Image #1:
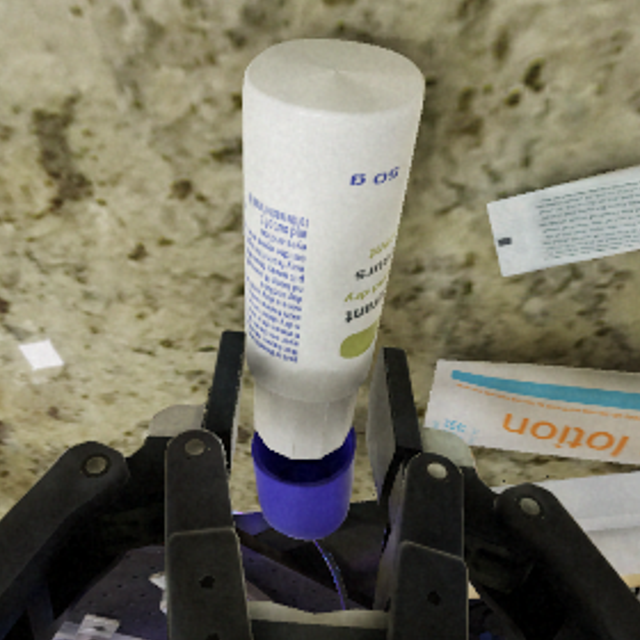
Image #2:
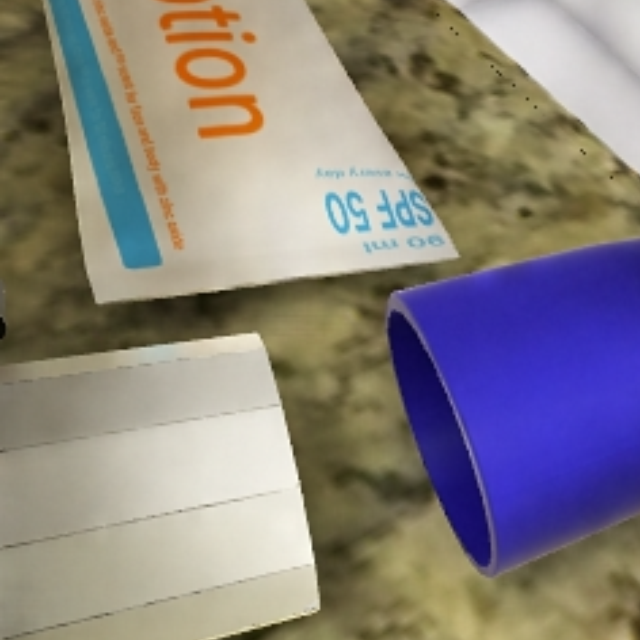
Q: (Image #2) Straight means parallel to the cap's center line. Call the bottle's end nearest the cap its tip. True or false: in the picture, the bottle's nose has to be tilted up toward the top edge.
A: True
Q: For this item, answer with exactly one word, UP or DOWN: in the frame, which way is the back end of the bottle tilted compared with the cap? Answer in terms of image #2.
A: UP
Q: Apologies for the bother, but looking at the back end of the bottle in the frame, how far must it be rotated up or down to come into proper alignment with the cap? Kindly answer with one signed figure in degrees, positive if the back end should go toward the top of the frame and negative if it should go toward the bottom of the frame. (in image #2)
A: -7.1°
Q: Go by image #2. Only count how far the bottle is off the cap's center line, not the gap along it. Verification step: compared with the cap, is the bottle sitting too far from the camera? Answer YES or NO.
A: NO
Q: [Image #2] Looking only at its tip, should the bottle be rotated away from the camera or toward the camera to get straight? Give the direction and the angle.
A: Toward the camera, 2.5°
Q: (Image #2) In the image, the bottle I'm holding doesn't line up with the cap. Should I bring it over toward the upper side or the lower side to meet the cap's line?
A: lower
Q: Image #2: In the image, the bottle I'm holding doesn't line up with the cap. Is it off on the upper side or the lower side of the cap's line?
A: upper
